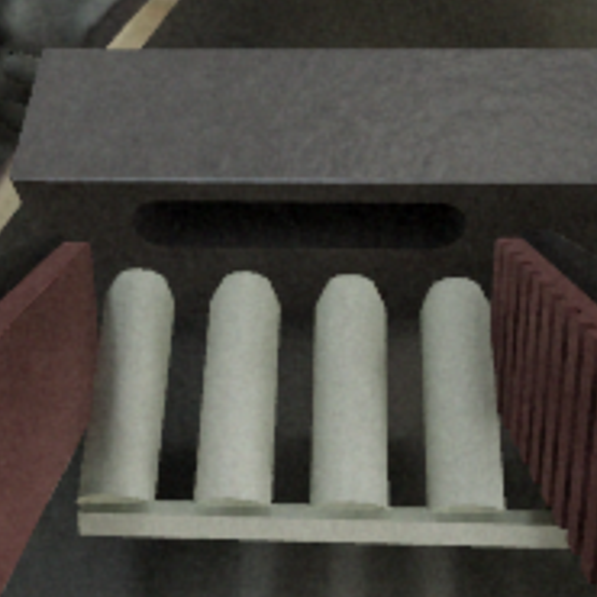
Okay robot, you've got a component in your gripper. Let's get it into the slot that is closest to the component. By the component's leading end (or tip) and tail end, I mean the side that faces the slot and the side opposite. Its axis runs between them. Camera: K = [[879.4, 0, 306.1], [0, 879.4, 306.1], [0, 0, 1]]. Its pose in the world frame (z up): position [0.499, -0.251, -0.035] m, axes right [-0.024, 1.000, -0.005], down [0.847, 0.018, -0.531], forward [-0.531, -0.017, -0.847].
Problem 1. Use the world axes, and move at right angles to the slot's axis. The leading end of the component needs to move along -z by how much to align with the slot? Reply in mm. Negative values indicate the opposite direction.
+14.2
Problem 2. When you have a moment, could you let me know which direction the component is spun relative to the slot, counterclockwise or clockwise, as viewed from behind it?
Clockwise
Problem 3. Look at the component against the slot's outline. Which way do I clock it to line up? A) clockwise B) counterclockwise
B
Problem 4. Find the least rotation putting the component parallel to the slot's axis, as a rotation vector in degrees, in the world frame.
[0, -6, 0]
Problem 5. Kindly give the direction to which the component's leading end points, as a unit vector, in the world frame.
[-0.99, 0.00, 0.11]
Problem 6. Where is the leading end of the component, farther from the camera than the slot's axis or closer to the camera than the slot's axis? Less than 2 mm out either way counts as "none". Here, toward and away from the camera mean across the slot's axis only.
Closer
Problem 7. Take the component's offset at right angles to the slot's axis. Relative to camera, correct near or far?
Far
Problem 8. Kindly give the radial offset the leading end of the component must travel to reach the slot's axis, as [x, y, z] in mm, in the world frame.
[0.0, -0.8, -14.2]
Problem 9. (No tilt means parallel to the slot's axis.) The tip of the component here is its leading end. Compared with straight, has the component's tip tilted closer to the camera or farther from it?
Closer to the camera.
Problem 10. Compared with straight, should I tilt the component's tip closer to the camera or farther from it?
Farther from the camera.
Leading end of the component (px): (298, 284)
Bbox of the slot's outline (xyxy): [131, 200, 466, 249]
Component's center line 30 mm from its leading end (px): (290, 526)
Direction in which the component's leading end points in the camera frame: [0.03, -0.90, 0.43]
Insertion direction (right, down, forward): [0.02, -0.85, 0.53]
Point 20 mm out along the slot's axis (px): (294, 341)
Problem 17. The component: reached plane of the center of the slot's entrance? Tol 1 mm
No
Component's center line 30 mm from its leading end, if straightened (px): (290, 518)
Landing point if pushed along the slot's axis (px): (302, 162)
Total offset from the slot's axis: 14.2 mm
